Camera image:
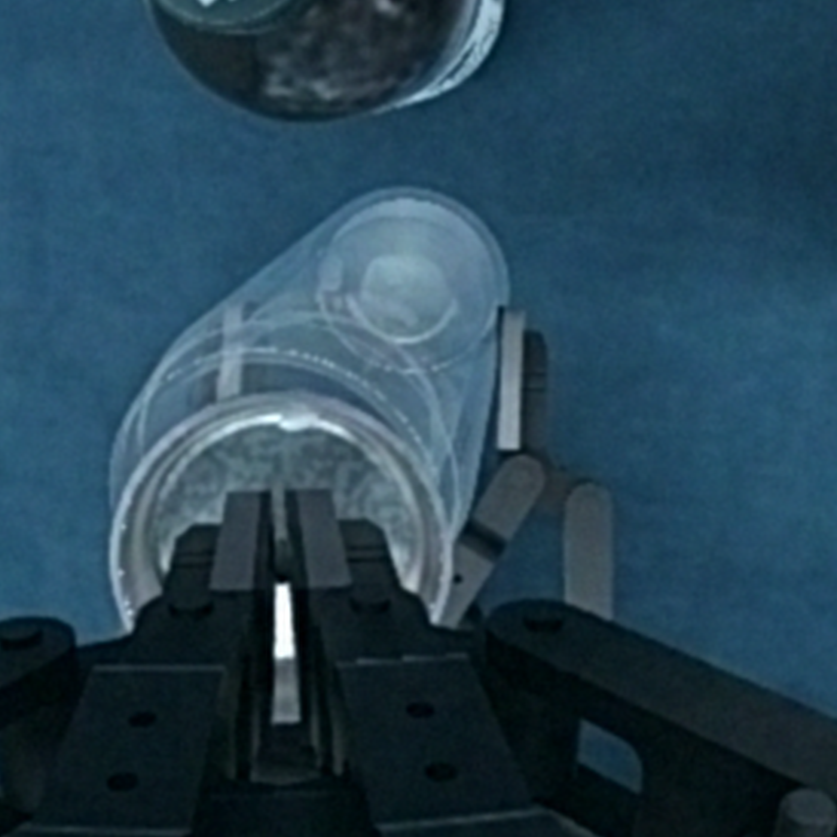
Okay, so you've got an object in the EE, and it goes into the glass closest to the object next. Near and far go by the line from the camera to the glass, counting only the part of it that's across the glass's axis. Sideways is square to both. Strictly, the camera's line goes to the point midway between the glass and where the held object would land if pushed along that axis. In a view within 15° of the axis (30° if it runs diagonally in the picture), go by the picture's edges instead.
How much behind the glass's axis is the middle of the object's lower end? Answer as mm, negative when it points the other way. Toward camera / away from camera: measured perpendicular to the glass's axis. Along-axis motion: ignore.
-2.7
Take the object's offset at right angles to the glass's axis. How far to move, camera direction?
2.7 mm away from the camera.
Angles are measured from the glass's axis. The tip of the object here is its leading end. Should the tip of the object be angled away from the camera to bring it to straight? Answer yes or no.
no
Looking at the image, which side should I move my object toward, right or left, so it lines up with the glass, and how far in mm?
Left, 2.8 mm
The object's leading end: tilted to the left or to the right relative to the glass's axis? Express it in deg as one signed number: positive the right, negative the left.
-7
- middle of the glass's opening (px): (271, 511)
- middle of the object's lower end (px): (280, 528)
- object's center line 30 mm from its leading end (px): (281, 581)
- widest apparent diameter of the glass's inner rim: 308 px
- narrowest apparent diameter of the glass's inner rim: 272 px
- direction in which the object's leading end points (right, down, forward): [-0.01, -0.24, 0.97]
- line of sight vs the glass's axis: 28 degrees
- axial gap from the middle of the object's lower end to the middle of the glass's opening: 8.4 mm
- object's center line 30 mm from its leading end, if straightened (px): (229, 617)
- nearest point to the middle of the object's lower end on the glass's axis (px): (259, 532)
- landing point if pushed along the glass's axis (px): (292, 508)
